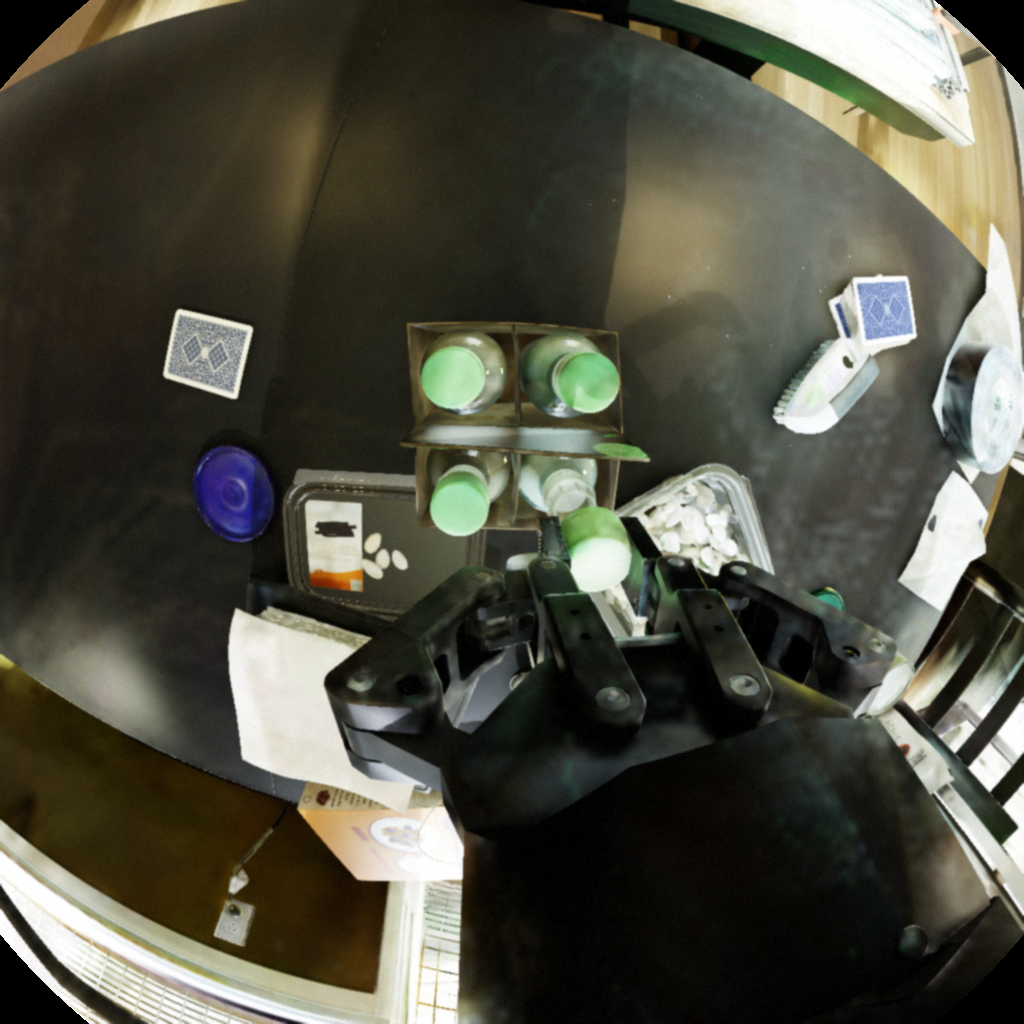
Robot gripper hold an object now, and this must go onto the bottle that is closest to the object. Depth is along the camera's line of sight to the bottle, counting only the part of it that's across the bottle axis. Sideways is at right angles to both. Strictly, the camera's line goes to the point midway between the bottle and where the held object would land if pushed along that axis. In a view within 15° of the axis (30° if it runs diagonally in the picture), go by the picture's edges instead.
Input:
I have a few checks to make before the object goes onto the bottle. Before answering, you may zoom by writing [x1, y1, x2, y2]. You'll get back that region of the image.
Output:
[520, 440, 680, 600]
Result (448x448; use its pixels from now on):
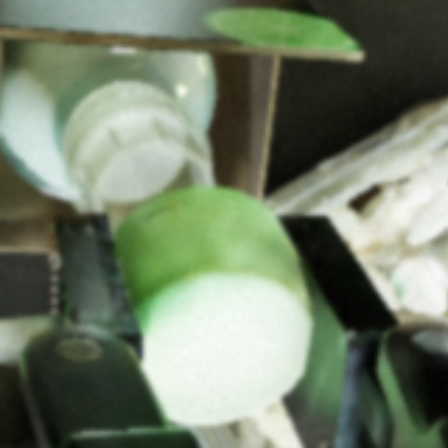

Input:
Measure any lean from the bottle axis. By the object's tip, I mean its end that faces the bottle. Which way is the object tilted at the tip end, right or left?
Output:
Right

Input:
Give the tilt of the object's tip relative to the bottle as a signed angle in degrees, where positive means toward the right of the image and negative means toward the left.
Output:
+7°

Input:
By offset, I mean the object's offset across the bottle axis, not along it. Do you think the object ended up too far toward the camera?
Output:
Yes

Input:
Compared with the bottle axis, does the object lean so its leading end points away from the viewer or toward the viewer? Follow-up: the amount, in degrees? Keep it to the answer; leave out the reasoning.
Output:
12 degrees toward

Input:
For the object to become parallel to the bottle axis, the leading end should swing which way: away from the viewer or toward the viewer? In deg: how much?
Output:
12 degrees away
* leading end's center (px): [195, 265]
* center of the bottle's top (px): [155, 200]
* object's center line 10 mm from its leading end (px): [207, 313]
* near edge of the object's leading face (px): [157, 195]
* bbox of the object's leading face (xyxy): [100, 185, 287, 340]
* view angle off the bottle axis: 22 degrees
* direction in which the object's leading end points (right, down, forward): [-0.02, -0.55, 0.84]
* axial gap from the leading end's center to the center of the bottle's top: 34 mm
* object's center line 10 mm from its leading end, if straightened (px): [210, 296]
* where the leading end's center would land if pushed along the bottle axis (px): [152, 182]
